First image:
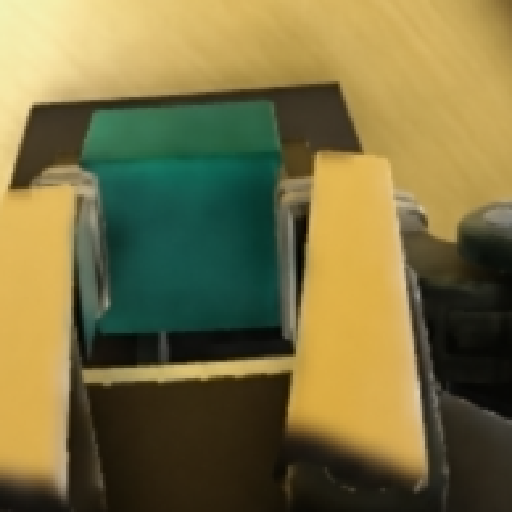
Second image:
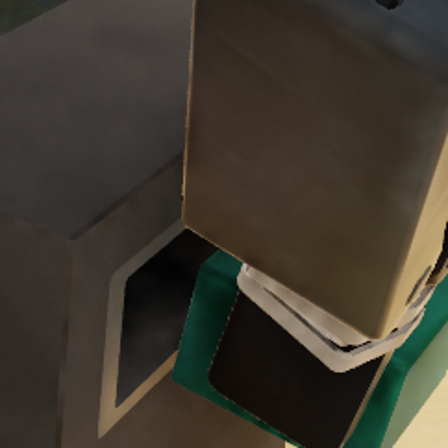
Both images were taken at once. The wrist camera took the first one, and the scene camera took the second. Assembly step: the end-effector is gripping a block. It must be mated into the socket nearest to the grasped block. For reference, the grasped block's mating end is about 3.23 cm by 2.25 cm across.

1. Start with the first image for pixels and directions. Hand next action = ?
Swing the block's rear end 7° to the near side, pivoting on its leading end. Shift the block 10 mm right and 1 mm to the near side. Then push it straight in.
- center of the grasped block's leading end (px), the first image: (193, 297)
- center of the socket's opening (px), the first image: (250, 313)
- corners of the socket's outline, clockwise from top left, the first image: (161, 280), (330, 267), (348, 348), (159, 363)
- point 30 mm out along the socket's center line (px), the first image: (244, 179)
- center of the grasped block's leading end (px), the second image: (236, 275)
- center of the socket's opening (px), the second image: (180, 291)
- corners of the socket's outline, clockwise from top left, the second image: (125, 279), (242, 180), (227, 301), (114, 410)
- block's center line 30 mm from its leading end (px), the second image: (406, 361)
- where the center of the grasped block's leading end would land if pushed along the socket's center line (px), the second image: (214, 266)
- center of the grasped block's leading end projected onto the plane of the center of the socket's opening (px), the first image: (194, 313)
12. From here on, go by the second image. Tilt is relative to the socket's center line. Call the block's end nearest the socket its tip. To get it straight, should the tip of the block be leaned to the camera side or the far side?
Lean it 4° to the far side.
